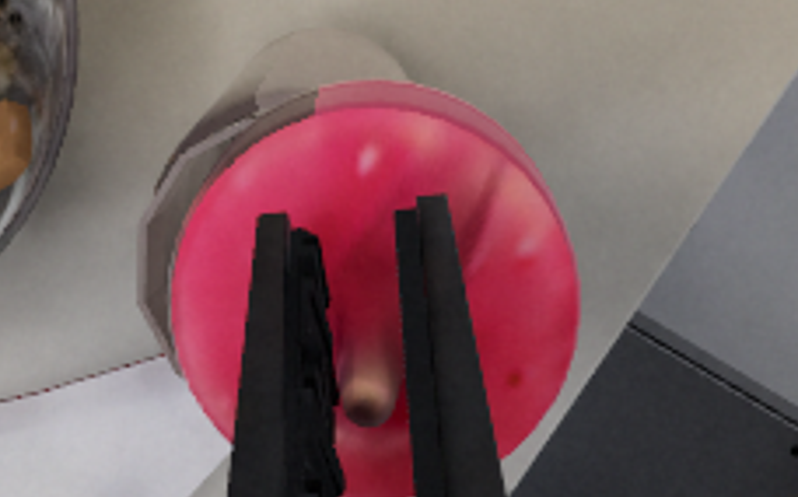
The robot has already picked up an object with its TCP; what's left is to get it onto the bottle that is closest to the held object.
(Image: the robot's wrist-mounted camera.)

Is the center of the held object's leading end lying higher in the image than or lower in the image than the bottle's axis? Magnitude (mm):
Higher, 3 mm

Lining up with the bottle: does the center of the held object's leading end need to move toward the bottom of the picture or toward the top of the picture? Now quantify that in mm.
Down, 3 mm

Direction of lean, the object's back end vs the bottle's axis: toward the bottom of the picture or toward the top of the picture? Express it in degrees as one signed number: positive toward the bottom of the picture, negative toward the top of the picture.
0.3
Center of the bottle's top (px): (292, 271)
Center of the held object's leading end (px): (374, 271)
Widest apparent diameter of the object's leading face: 384 px
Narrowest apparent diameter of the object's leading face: 373 px
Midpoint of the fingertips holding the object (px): (361, 259)
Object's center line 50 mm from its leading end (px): (360, 365)
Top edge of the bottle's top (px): (291, 113)
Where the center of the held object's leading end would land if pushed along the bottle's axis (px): (375, 254)
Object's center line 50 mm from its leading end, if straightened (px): (371, 363)
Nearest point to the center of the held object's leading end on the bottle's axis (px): (285, 290)
